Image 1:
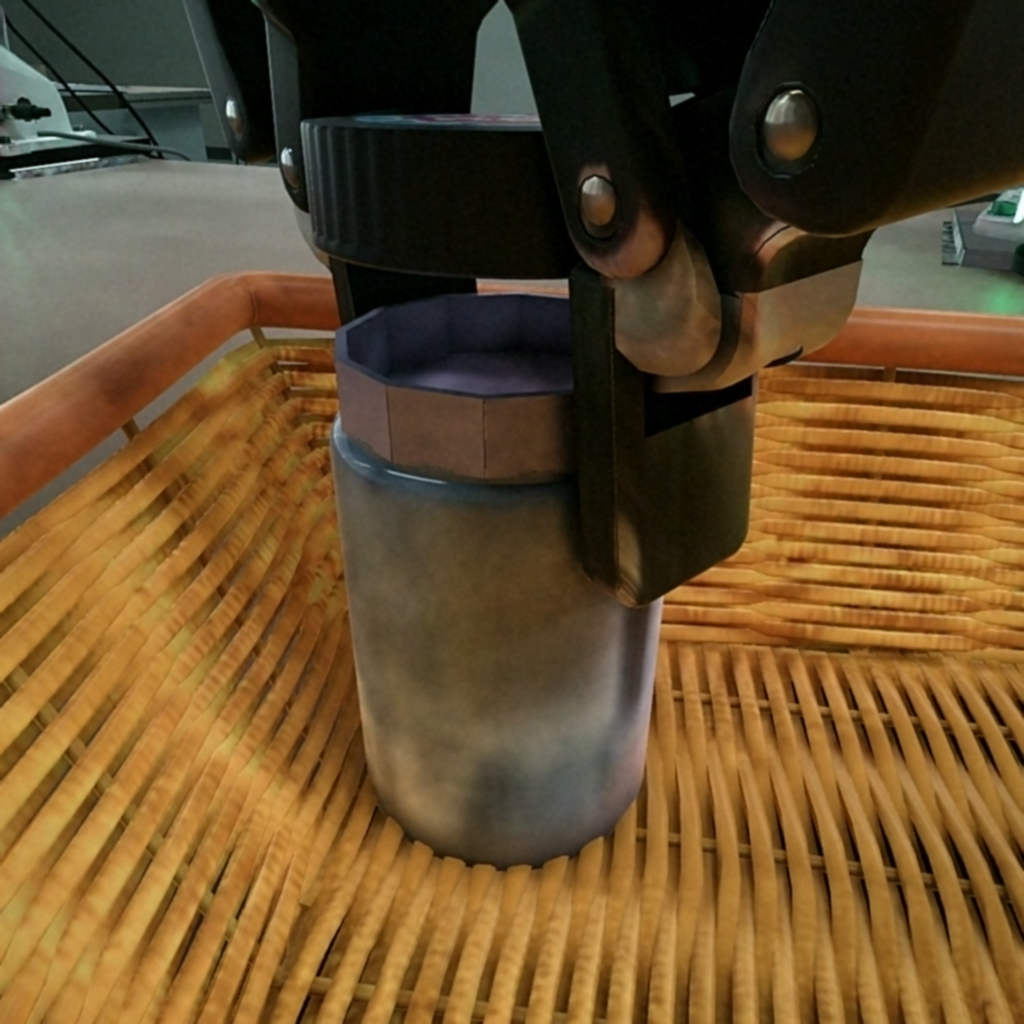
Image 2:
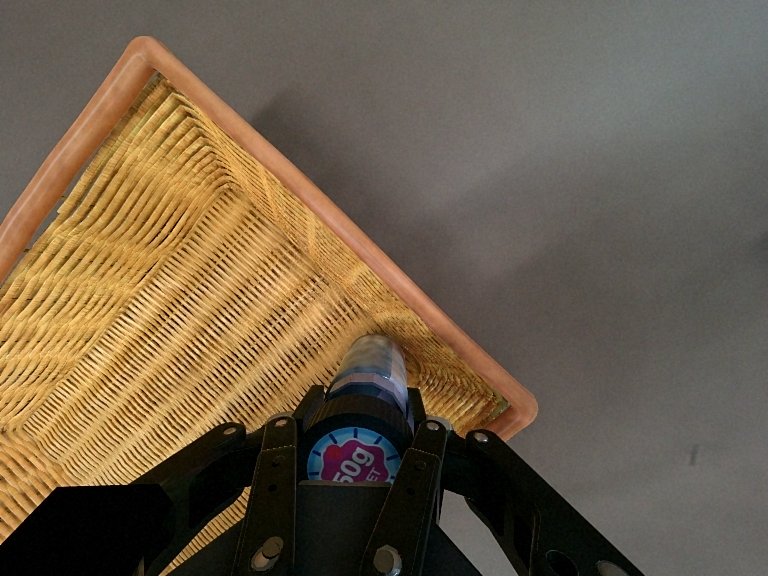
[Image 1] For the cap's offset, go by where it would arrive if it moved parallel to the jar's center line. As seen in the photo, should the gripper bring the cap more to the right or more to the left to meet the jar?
It should bring it more to the left.
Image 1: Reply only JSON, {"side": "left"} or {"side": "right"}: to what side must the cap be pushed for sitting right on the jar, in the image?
{"side": "left"}
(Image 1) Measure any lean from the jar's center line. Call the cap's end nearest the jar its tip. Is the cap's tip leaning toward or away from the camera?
It's leaning toward the camera.
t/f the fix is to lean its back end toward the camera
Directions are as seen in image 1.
true
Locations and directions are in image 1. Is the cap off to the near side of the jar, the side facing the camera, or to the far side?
far
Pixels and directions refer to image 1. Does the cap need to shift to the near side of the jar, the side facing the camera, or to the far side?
near
